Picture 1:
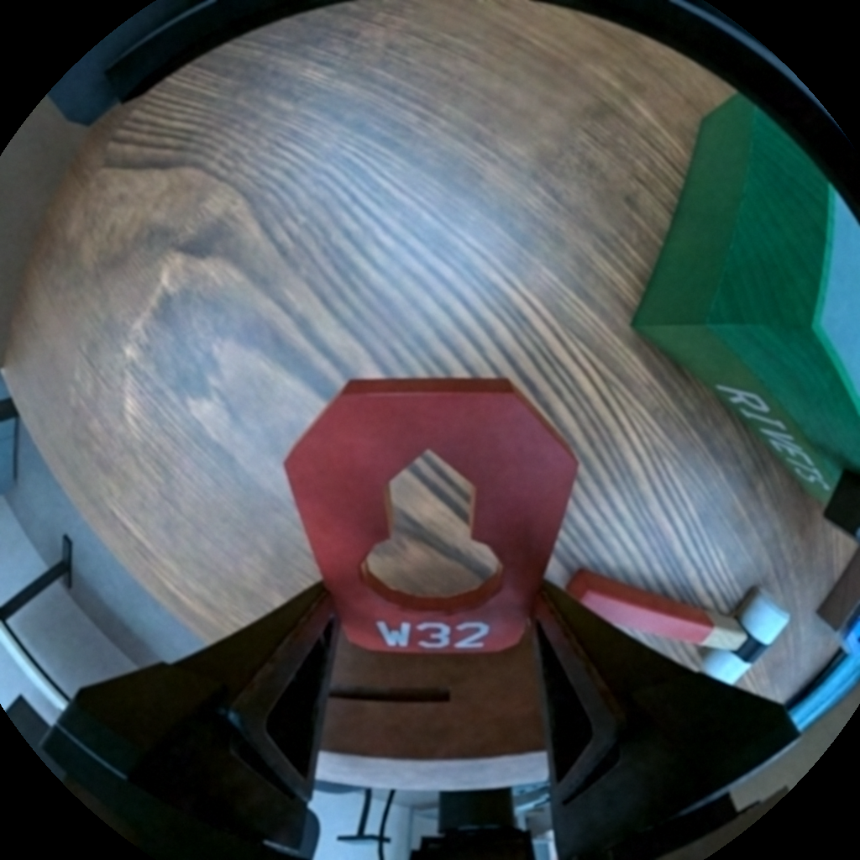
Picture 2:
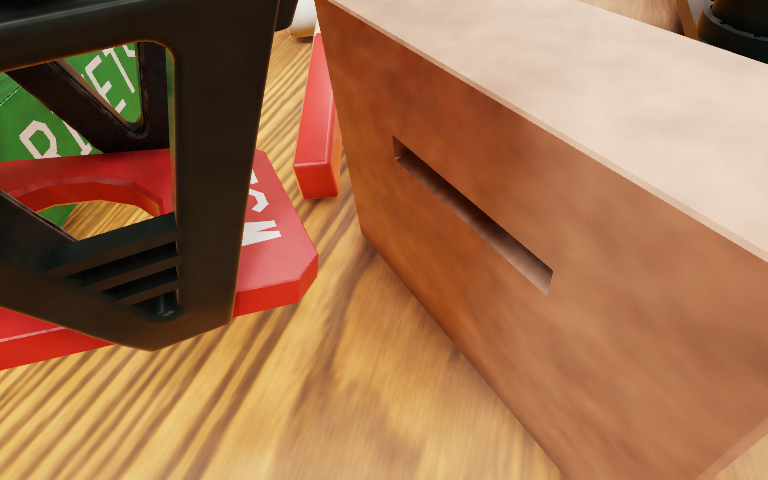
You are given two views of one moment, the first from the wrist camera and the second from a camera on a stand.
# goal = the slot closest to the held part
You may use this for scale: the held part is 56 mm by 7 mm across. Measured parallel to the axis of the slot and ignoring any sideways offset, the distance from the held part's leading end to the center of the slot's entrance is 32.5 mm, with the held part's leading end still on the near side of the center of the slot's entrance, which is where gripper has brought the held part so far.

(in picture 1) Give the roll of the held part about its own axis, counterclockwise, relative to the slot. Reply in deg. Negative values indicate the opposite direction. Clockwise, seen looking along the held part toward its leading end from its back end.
0
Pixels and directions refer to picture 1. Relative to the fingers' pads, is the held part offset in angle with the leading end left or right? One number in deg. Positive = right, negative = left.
0
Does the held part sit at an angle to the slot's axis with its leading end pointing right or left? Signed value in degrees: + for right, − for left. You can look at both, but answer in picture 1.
-1
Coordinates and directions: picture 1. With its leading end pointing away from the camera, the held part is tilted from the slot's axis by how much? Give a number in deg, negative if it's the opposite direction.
+17
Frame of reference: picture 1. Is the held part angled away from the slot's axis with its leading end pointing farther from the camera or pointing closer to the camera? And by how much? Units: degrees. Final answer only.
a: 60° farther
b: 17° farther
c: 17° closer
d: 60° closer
b
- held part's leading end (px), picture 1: (433, 644)
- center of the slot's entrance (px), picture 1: (380, 694)
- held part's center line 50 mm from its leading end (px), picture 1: (431, 557)
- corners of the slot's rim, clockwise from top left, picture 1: (318, 682), (450, 686), (450, 702), (313, 695)
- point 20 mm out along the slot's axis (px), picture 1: (369, 666)
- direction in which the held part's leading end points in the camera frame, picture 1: [0.02, 0.86, 0.51]
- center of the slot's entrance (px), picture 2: (458, 204)
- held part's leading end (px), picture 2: (288, 207)
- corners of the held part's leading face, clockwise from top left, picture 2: (263, 148), (321, 258), (319, 282), (264, 170)
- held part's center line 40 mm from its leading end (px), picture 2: (100, 233)
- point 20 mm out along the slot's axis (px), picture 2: (383, 242)
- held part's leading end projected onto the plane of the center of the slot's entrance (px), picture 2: (400, 156)
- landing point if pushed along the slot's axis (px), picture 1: (441, 692)
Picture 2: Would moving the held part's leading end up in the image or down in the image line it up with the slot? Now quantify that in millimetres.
down, 16.6 mm
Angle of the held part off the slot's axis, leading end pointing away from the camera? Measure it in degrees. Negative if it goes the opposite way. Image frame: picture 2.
+7
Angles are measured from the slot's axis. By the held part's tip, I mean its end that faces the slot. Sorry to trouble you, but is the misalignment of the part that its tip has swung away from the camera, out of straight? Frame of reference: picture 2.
Yes
